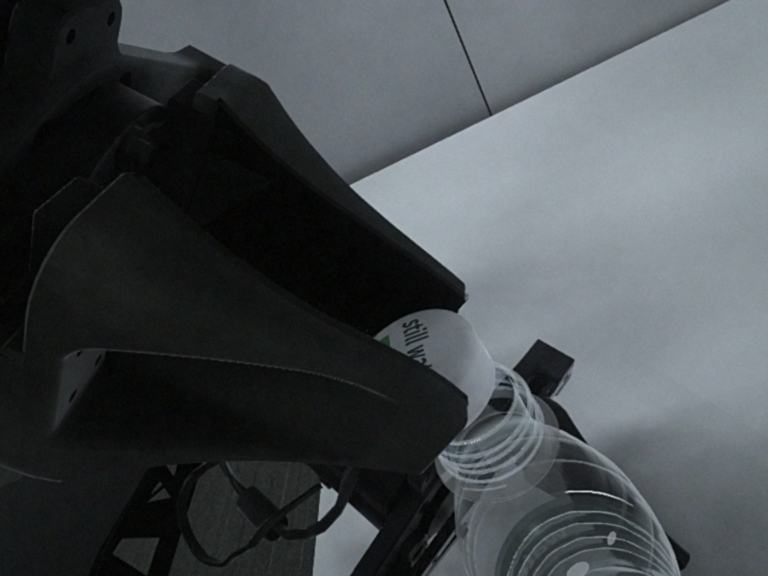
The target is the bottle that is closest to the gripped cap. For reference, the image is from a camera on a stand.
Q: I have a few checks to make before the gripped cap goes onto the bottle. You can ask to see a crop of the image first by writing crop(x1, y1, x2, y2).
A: crop(320, 280, 550, 510)
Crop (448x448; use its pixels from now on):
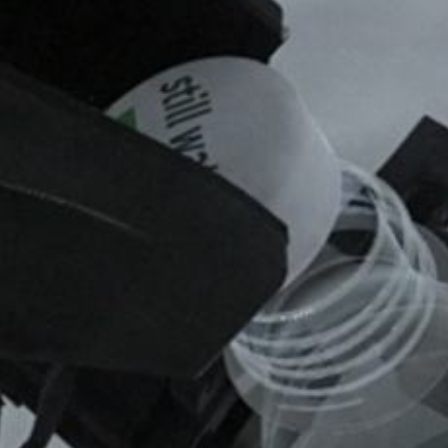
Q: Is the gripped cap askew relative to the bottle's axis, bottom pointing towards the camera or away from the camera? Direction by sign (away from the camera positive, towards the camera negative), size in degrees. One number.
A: -1
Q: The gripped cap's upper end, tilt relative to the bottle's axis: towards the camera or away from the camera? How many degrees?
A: 1° away
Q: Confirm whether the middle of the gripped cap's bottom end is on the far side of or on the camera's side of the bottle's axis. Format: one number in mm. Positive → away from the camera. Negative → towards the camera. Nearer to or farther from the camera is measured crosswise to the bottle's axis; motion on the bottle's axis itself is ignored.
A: 4.3
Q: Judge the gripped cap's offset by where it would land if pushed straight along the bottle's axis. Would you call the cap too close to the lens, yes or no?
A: No
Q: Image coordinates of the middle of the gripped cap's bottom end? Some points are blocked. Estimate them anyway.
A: [218, 213]
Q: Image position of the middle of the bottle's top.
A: [287, 230]
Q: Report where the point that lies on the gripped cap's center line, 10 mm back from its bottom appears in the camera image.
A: [182, 160]
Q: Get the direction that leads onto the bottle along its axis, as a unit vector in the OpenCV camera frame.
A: [0.46, 0.72, 0.53]
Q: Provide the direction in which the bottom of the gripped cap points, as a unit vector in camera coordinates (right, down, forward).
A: [0.47, 0.72, 0.52]
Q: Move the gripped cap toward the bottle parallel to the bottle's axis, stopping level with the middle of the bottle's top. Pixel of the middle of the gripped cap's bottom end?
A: [233, 235]
